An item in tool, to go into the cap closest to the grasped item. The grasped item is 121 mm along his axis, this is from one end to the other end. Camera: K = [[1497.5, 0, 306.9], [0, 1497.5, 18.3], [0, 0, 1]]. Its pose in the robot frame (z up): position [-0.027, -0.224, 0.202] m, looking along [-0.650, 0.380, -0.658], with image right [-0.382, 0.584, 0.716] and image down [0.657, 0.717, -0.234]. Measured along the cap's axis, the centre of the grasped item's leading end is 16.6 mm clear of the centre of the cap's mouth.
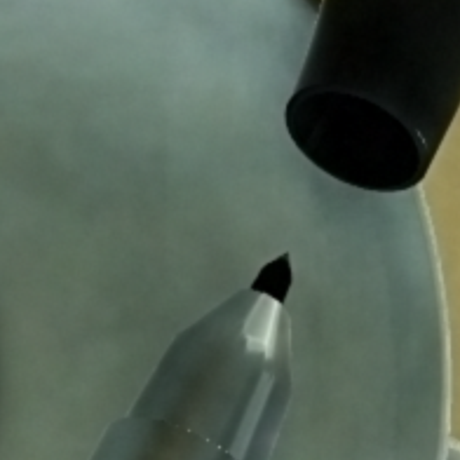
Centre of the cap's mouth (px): [355, 140]
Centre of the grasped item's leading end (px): [288, 251]
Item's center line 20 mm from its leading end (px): [202, 428]
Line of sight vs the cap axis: 53.2°
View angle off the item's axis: 58.3°
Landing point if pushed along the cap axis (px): [353, 128]
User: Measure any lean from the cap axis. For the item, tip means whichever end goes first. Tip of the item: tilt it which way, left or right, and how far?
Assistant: 1.6° to the right
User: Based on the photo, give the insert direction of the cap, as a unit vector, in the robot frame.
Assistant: [-1.00, 0.00, 0.01]
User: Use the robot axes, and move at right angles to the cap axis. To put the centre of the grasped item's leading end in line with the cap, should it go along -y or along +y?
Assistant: +y
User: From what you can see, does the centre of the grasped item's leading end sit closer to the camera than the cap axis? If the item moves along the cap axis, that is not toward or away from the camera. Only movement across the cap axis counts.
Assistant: Yes
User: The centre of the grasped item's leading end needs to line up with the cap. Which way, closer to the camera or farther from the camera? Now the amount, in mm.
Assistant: Farther, 1.6 mm
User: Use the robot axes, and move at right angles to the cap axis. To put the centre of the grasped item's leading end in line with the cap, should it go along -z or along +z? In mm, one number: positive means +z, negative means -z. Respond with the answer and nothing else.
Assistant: -0.9
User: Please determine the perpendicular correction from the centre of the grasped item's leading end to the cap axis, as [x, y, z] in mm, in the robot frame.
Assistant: [0.0, 1.6, -0.9]
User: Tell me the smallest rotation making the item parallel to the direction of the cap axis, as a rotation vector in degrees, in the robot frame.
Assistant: [0, 1, -1]
